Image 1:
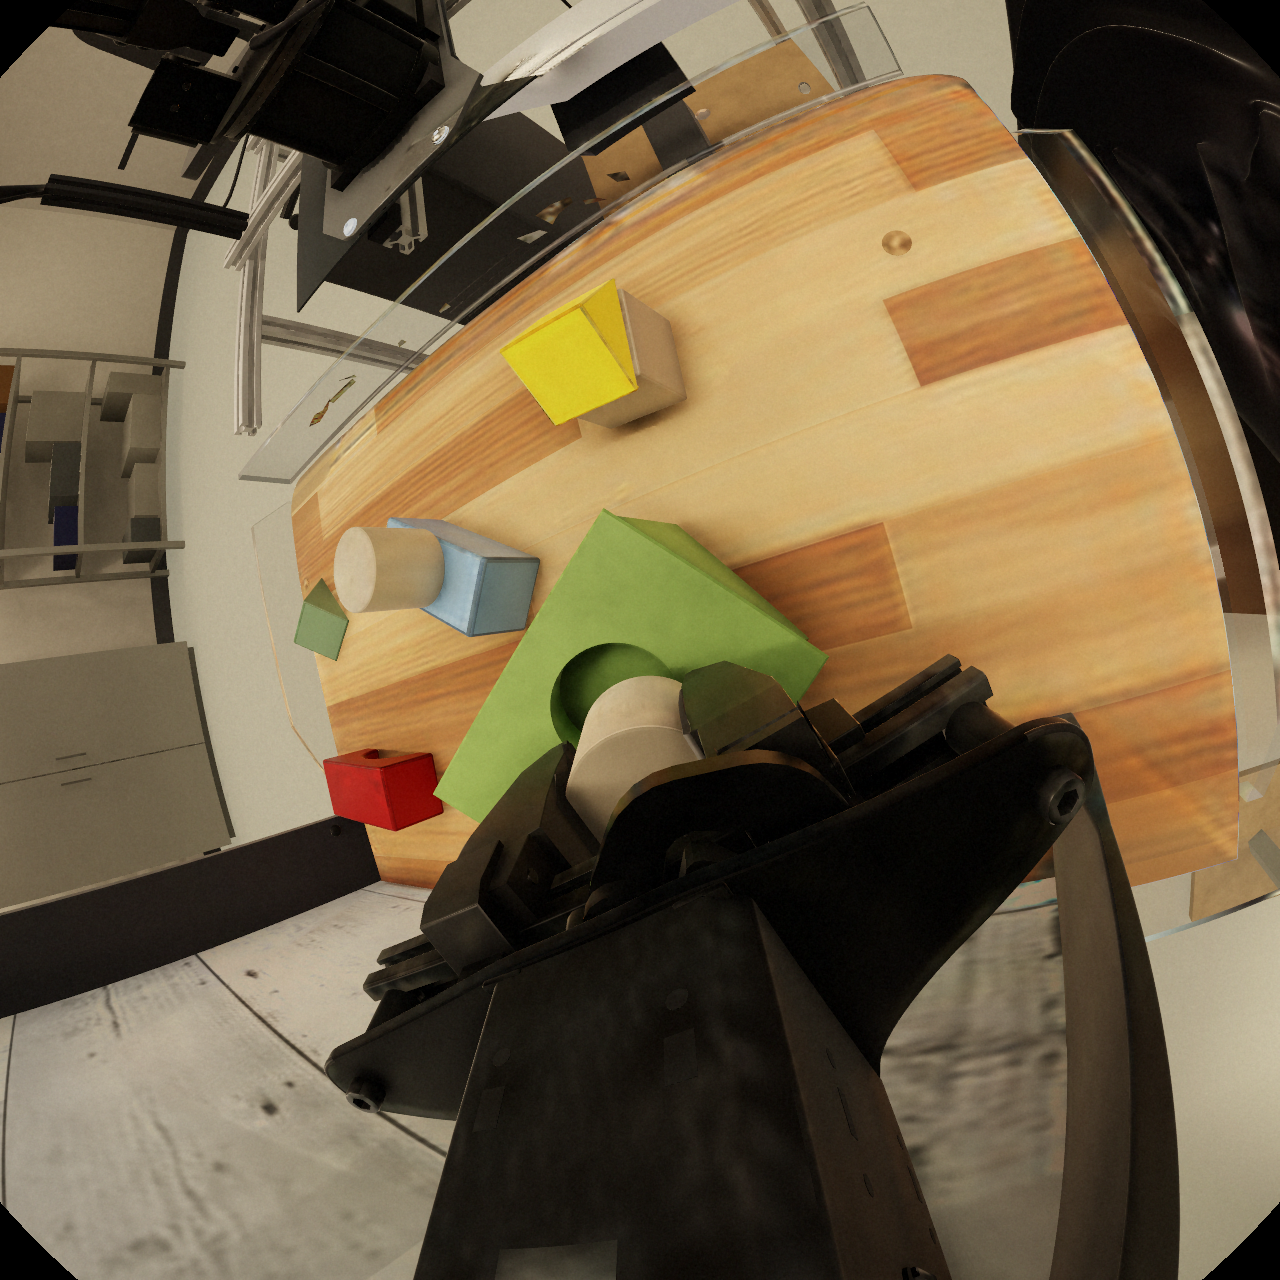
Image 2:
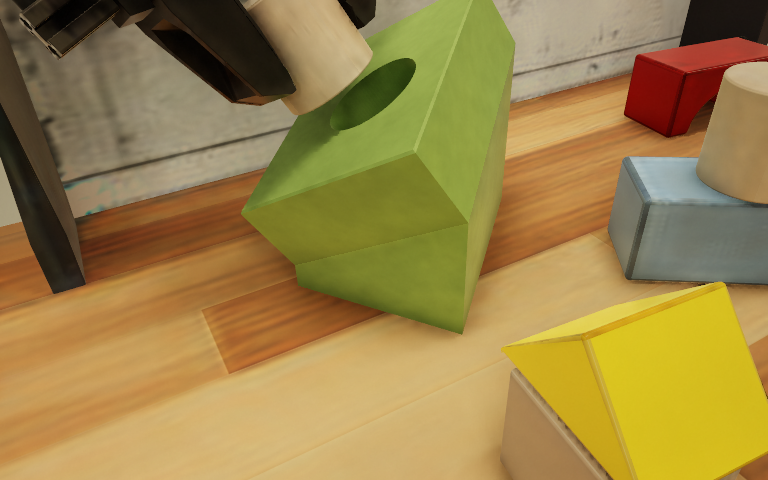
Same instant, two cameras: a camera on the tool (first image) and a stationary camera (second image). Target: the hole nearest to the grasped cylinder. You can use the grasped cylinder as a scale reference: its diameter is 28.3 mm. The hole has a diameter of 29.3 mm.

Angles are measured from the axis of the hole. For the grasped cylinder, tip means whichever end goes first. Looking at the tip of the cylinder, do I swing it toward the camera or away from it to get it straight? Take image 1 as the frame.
Away
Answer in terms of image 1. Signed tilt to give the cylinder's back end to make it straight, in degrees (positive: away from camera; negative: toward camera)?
-4°
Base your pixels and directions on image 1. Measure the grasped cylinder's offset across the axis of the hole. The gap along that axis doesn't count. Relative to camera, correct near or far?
Near
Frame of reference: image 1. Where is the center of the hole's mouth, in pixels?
[615, 708]
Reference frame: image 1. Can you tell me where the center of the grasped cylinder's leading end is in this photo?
[649, 739]
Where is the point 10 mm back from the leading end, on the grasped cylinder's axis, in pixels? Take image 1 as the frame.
[649, 758]
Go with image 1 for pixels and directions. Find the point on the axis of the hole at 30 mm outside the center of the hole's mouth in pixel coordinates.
[610, 753]
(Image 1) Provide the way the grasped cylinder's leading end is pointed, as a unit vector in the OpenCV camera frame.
[0.01, -0.22, 0.98]
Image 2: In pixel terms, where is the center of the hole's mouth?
[371, 93]
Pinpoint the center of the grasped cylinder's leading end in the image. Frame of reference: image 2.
[332, 83]
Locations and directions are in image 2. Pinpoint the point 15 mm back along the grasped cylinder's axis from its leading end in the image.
[298, 38]
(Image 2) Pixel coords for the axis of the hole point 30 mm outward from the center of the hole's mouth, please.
[302, 2]
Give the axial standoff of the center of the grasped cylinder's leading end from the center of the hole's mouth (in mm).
8
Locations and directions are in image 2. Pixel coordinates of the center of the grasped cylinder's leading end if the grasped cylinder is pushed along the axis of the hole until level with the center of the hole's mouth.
[348, 103]
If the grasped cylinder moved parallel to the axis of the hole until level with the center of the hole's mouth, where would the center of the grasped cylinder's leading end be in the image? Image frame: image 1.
[648, 728]
